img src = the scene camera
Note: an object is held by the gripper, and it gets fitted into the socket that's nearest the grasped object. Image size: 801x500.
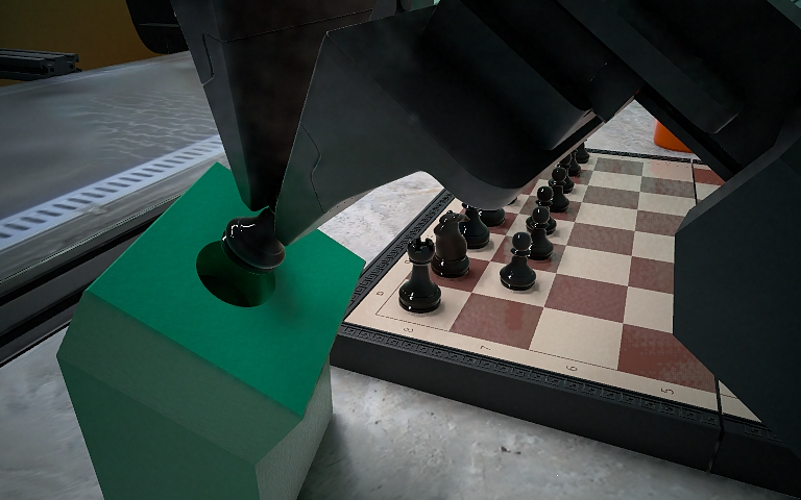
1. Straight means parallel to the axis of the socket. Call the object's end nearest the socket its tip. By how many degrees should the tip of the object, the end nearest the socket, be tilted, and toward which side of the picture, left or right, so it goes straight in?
4° to the right
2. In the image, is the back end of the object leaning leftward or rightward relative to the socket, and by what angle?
Rightward, 4°
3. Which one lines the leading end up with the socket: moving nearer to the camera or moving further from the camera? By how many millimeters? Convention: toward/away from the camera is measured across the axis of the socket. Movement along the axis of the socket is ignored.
5.2 mm nearer
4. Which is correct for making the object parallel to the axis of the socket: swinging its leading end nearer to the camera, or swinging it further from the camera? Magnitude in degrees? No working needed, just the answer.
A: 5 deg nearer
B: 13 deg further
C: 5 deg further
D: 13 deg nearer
B
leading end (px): [246, 253]
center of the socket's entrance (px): [237, 272]
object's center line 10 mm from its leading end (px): [269, 225]
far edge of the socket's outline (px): [253, 249]
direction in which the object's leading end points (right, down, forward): [-0.63, 0.69, 0.35]
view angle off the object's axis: 59 deg
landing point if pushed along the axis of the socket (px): [243, 258]
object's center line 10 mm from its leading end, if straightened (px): [263, 228]
